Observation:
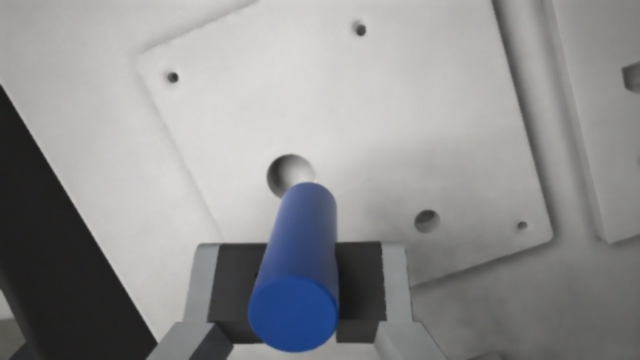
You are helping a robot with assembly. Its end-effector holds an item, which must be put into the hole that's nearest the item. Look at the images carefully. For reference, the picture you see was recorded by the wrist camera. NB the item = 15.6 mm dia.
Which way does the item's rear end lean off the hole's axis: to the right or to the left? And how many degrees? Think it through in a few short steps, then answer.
Leading end at x=308, y=208
30 mm back along its center line: x=300, y=262
If it were straight, that would be at x=301, y=262
The difference has a component of 0.3 px to the left
At about 4.76 px/mm, that's 0.3 / 4.76 = 0.1 mm
Its rear end leans asin(0.1 / 30) = 0° that way
Answer: 0°
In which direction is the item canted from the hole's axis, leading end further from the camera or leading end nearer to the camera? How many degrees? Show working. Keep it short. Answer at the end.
If it were straight, the item would be seen about 22° from end-on
It's seen about 22° from end-on
Its rear end leans 22 - 22 = 0°
Answer: 0°
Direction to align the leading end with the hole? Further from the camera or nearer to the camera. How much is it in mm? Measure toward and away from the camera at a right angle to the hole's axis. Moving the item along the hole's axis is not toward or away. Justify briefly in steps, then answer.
Leading end at x=308, y=208, hole at x=291, y=178
Gap along the axis ≈ 30.2 mm
Pushed straight in, it lands at x=313, y=175
Its miss has a component of 7.6 px nearer to the camera
Scale that way ≈ 2.8 px/mm
Offset = 7.6 / 2.8 = 2.7 mm
Answer: 2.7 mm further
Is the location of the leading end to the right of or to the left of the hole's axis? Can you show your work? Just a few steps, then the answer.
Leading end at x=308, y=208, hole at x=291, y=178
Gap along the axis ≈ 30.2 mm
Pushed straight in, it lands at x=313, y=175
Its miss has a component of 20.6 px to the right
Scale that way ≈ 2.95 px/mm
Offset = 20.6 / 2.95 = 7.0 mm
Answer: Right
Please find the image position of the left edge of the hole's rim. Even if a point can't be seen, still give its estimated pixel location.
x=267, y=173
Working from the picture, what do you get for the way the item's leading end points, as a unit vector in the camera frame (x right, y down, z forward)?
[0.03, -0.31, 0.95]
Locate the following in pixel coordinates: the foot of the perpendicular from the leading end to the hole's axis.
x=281, y=212
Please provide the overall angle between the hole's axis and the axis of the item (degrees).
0
